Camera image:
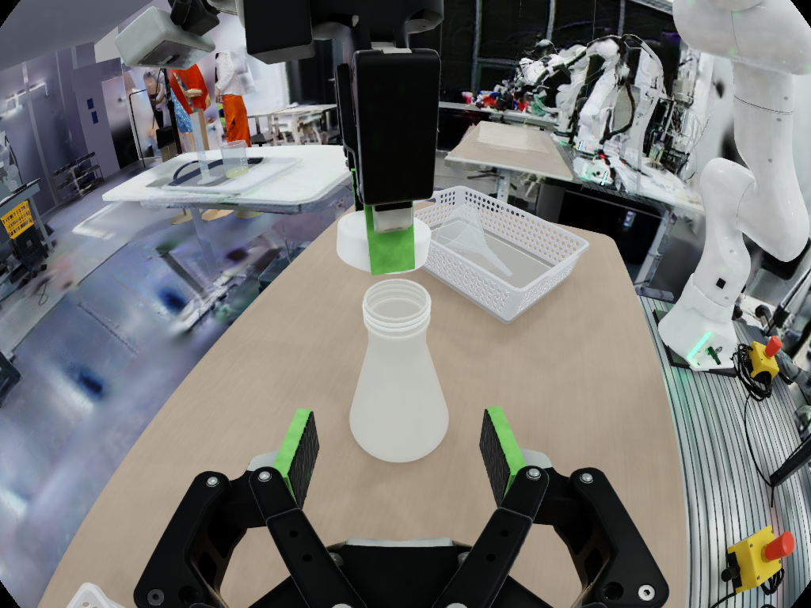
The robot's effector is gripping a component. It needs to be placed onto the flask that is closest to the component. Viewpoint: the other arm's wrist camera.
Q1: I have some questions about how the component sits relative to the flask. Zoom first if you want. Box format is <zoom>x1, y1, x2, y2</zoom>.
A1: <zoom>270, 200, 450, 380</zoom>
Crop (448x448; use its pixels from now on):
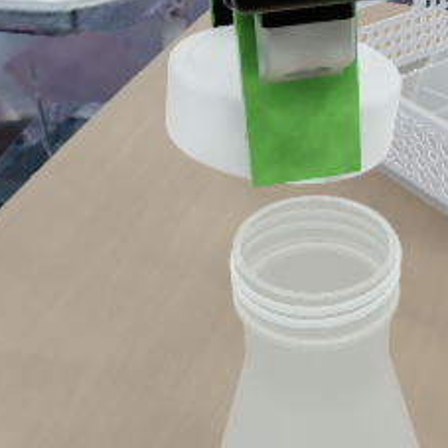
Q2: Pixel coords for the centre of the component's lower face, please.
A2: (278, 130)
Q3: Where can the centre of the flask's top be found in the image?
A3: (315, 242)
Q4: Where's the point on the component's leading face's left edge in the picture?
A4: (166, 121)
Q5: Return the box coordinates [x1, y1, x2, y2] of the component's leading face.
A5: [165, 86, 389, 186]
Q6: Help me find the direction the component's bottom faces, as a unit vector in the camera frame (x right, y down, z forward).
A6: [-0.13, 0.82, 0.55]
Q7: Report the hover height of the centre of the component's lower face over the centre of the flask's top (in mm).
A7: 40 mm
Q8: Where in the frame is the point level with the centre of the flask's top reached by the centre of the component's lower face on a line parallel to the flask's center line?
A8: (284, 256)
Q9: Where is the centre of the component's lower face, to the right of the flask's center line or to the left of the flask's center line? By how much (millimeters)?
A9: Left, 9 mm
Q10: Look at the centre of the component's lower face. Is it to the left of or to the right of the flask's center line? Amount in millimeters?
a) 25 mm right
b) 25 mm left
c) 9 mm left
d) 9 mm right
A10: c
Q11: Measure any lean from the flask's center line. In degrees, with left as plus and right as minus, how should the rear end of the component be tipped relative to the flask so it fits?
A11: +8°
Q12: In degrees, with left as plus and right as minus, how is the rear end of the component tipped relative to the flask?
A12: -8°
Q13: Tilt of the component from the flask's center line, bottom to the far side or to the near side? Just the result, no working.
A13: Near side
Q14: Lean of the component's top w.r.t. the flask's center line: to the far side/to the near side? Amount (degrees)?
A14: Far side, 5 deg
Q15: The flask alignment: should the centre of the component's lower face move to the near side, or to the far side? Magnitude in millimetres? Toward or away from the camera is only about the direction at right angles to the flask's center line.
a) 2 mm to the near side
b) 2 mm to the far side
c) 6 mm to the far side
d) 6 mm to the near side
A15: c
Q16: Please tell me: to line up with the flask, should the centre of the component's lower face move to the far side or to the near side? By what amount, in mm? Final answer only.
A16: Far side, 6 mm
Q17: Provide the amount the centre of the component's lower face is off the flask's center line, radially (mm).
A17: 10 mm
